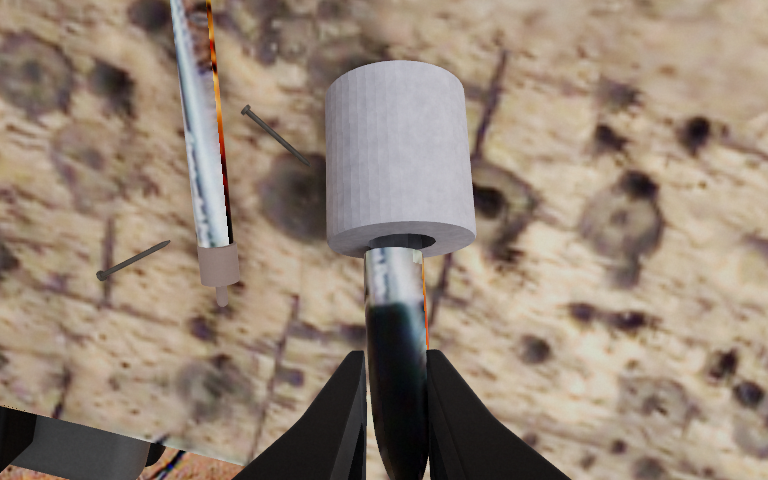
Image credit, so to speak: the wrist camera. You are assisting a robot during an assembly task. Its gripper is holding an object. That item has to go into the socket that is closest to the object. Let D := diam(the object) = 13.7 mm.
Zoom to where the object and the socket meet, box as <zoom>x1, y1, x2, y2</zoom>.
<zoom>220, 140, 550, 470</zoom>
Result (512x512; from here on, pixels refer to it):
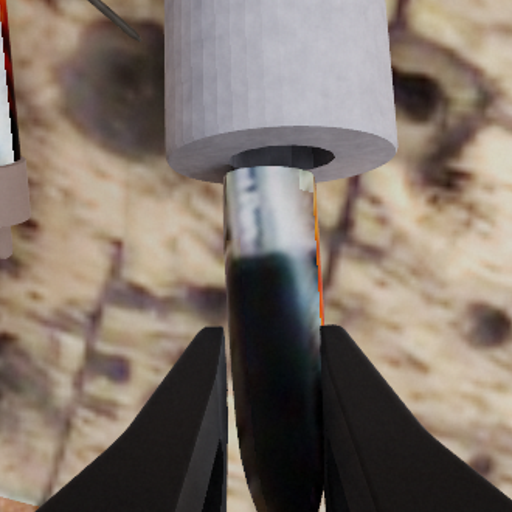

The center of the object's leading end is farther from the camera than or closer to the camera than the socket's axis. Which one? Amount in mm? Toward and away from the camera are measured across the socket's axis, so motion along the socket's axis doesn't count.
farther, 5 mm

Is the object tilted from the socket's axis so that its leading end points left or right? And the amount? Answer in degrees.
0°

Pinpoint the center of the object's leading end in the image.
(268, 175)

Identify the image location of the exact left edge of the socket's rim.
(228, 162)

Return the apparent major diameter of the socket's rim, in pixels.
106 px

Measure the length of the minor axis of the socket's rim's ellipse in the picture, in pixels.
27 px

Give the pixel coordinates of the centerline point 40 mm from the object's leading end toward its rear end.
(280, 466)

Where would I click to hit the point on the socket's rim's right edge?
(335, 157)

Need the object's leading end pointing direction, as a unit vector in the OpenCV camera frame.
[-0.03, -0.97, 0.25]

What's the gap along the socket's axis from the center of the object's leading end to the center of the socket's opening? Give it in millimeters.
1 mm

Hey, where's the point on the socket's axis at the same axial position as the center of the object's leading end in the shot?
(282, 166)
